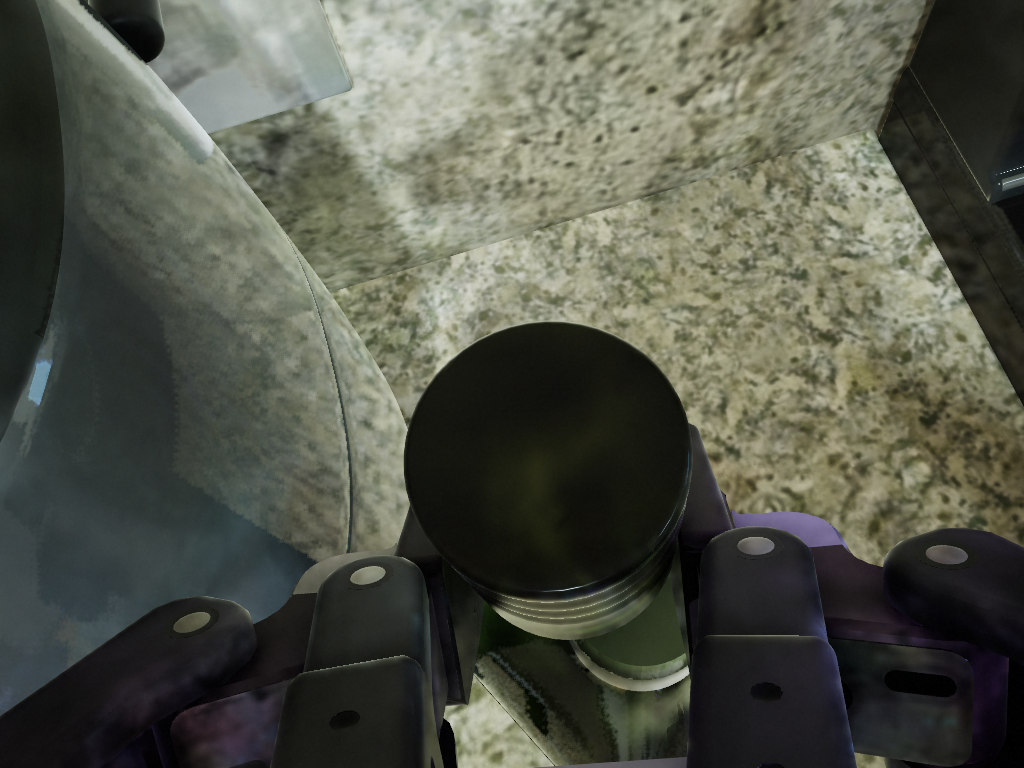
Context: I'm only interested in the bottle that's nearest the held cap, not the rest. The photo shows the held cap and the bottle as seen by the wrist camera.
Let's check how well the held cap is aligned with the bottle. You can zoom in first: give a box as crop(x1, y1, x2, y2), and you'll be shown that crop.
crop(430, 278, 920, 768)
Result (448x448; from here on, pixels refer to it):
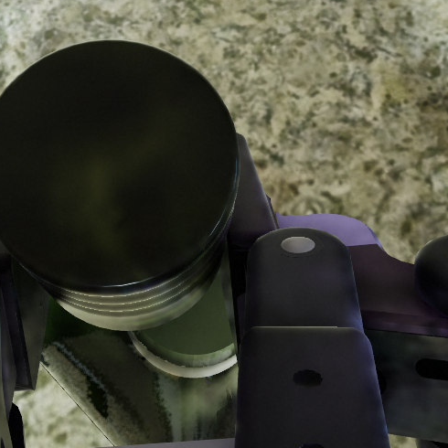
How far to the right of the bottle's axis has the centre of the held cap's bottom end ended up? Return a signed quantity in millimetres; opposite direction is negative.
-10.9
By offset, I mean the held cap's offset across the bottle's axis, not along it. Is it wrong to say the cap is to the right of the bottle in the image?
Yes
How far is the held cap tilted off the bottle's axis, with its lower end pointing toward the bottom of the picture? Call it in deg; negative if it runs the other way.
-1
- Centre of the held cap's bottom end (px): (126, 229)
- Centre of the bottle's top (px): (192, 286)
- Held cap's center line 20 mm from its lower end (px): (116, 196)
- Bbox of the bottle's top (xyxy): [126, 221, 259, 355]
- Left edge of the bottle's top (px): (125, 287)
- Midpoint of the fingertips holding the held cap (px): (125, 198)
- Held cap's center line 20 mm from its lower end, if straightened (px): (117, 193)
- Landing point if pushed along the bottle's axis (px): (139, 287)
